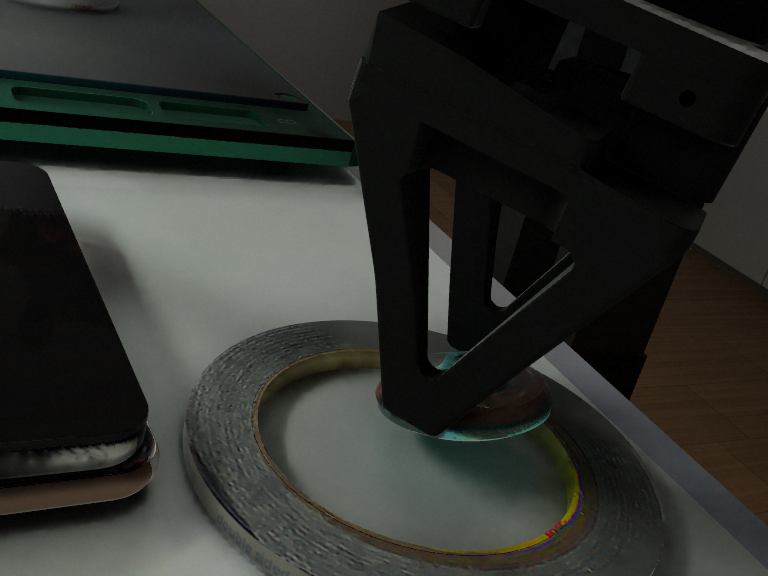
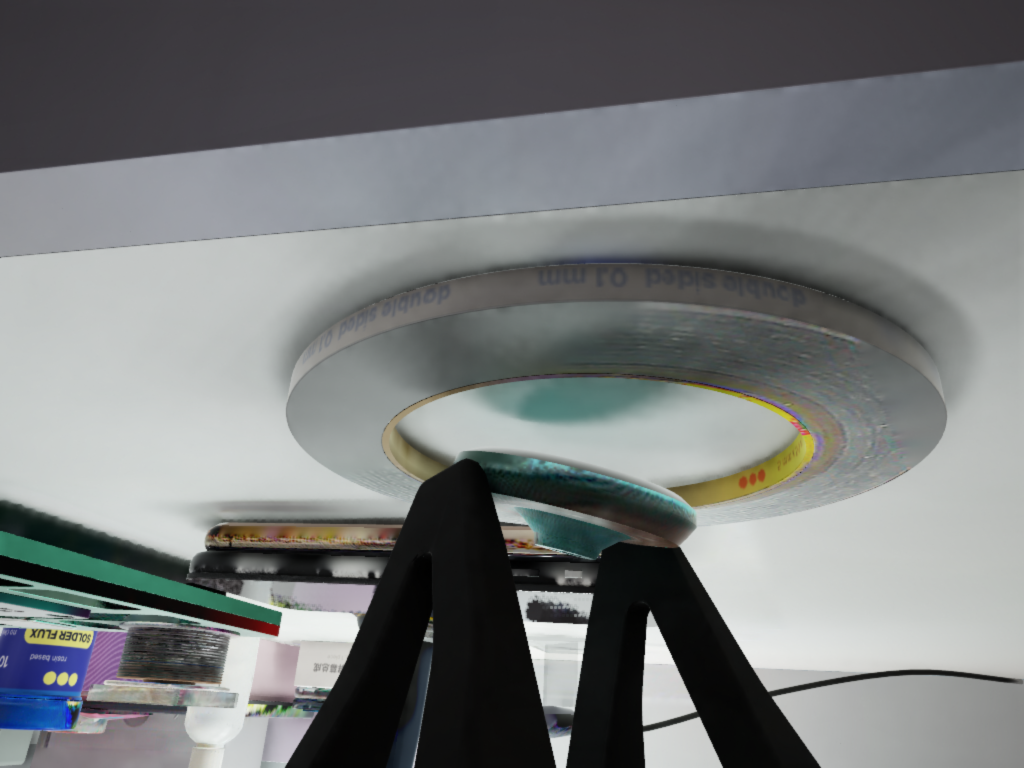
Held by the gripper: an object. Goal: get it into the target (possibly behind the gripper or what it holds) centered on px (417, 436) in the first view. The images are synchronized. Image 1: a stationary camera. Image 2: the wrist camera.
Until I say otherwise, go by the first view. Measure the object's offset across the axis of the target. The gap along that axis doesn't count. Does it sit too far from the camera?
Yes.

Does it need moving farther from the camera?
No.

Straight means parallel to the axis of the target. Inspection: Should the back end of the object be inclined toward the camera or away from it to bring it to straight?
The back end should be inclined 6° toward the camera.

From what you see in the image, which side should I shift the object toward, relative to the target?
The left

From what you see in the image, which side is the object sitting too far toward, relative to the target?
The right

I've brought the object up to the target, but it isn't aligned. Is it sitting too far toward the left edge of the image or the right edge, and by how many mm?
The right edge, 9 mm

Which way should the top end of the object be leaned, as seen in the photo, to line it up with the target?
Right
